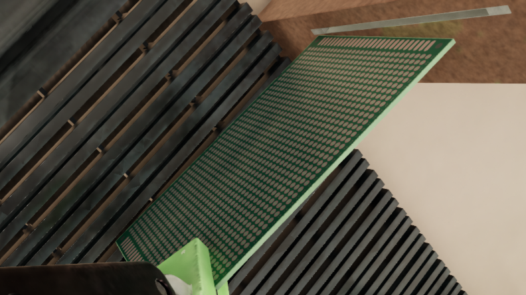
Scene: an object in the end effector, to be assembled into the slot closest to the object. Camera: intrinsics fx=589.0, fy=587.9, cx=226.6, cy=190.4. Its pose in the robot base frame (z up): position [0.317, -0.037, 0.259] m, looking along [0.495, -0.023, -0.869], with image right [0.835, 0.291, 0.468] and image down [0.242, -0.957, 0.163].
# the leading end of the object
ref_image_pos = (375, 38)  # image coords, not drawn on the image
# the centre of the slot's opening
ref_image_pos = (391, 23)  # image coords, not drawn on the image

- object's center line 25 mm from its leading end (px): (328, 86)
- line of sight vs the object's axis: 66°
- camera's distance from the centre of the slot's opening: 22.9 cm
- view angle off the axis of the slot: 57°
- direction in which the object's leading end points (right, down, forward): [0.70, -0.71, 0.08]
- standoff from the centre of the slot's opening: 8.8 mm
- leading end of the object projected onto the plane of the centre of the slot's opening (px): (390, 21)
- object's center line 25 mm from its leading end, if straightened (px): (334, 87)
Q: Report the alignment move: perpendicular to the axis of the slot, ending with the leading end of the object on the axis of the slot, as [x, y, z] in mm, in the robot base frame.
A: [0.7, -0.4, 0.2]
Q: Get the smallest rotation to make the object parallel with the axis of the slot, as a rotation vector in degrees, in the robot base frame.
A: [-7, 4, 0]
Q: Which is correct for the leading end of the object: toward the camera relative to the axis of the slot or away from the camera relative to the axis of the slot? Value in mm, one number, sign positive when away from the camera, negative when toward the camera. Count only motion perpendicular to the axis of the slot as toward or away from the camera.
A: -0.2
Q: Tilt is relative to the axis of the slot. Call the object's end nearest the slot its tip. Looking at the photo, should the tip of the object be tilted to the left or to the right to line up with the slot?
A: To the left.
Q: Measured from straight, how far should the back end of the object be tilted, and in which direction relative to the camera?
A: 7°, toward the camera
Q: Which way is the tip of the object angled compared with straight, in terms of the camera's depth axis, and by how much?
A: Toward the camera, 7°
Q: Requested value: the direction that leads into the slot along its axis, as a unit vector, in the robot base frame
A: [0.45, 0.89, 0.00]
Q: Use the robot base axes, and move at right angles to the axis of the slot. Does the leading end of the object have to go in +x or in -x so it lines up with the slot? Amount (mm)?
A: 0.7 mm +x
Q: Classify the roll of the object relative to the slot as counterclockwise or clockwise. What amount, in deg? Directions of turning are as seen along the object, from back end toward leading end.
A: 2° counterclockwise
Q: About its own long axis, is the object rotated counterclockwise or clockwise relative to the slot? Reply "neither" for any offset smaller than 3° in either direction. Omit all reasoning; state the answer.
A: neither
